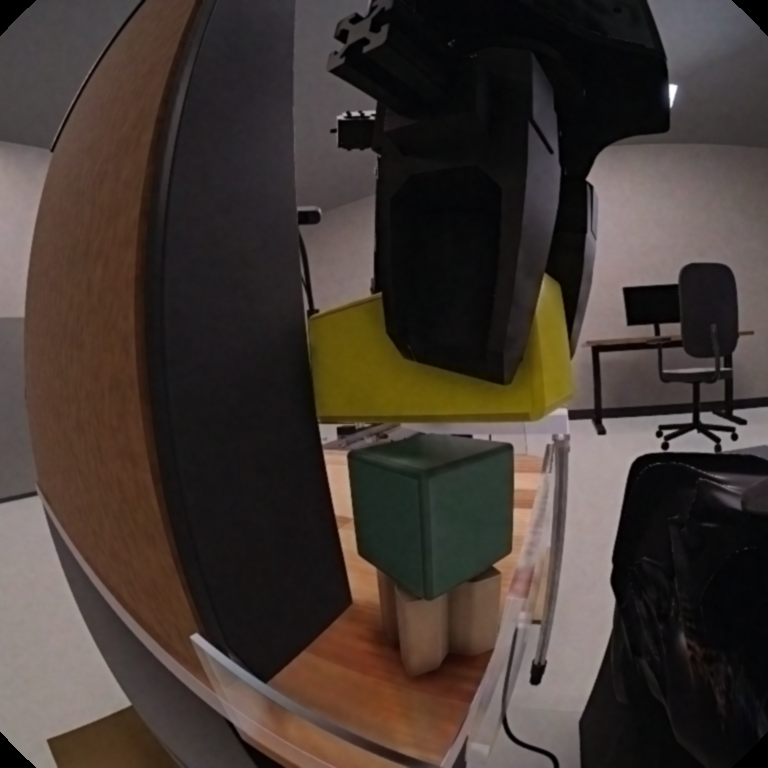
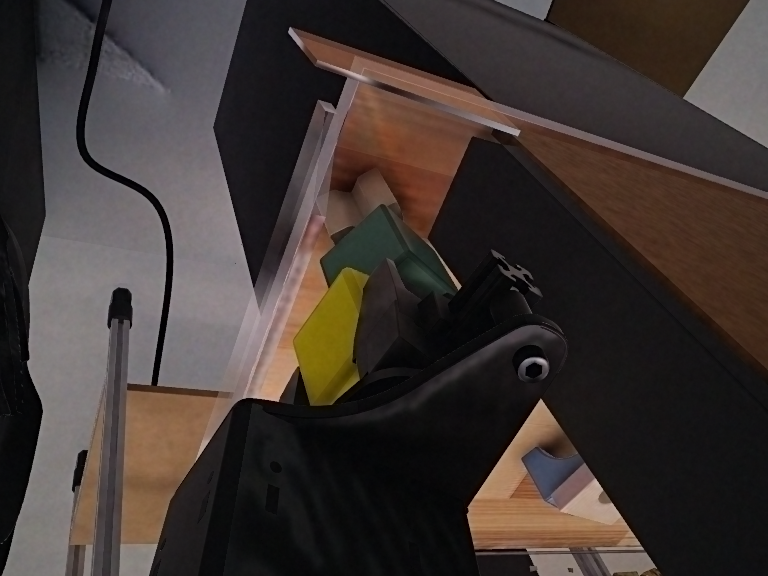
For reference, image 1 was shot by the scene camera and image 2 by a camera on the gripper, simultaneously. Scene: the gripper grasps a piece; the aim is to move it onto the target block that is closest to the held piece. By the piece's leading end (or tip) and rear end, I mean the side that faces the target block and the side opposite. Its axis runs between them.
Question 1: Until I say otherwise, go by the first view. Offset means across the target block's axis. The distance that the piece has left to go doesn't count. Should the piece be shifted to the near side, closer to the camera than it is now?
Yes

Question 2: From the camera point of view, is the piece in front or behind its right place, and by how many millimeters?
Behind, 3.2 mm

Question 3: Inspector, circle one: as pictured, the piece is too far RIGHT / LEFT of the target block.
Right

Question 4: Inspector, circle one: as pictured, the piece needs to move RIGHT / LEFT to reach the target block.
Left
